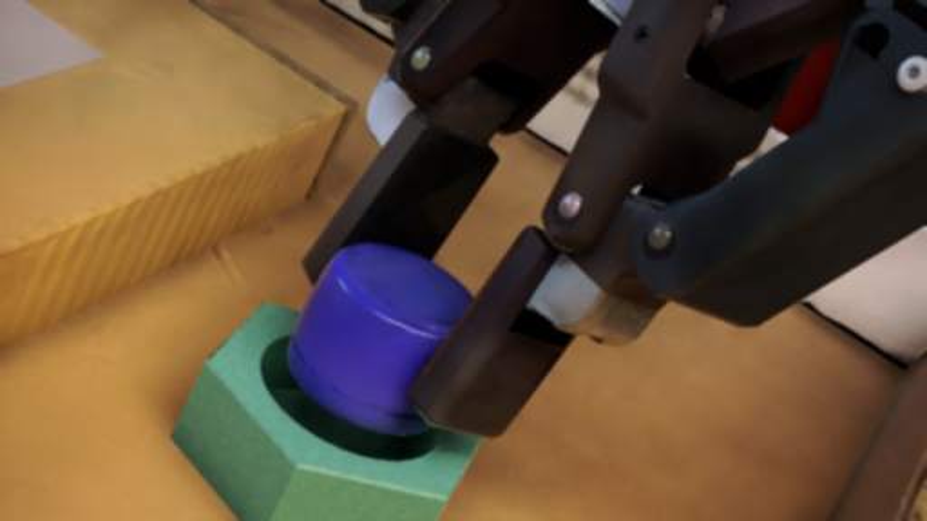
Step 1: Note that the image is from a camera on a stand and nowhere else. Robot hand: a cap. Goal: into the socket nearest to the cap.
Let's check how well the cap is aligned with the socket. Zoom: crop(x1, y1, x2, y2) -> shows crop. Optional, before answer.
crop(230, 181, 570, 521)
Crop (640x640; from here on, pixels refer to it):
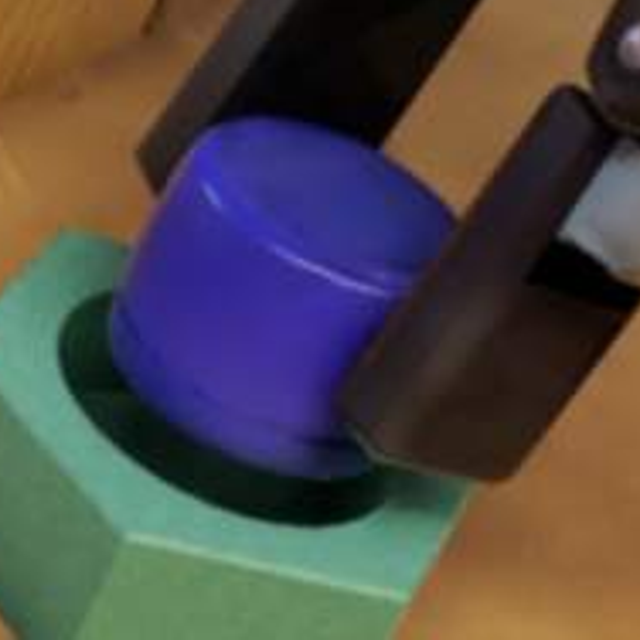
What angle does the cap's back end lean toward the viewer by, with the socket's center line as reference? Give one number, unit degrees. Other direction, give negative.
-1
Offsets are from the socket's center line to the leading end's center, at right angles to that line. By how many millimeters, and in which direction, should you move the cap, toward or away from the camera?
2 mm toward the camera
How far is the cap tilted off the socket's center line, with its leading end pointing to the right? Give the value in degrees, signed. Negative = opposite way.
+1
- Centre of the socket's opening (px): (229, 403)
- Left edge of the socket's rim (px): (64, 319)
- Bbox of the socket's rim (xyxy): [56, 287, 396, 526]
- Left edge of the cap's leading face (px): (108, 311)
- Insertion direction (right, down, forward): [-0.42, 0.80, 0.43]
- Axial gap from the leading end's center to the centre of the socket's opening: 2 mm
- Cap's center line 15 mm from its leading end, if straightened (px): (313, 258)
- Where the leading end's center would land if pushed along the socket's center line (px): (242, 397)
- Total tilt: 1°
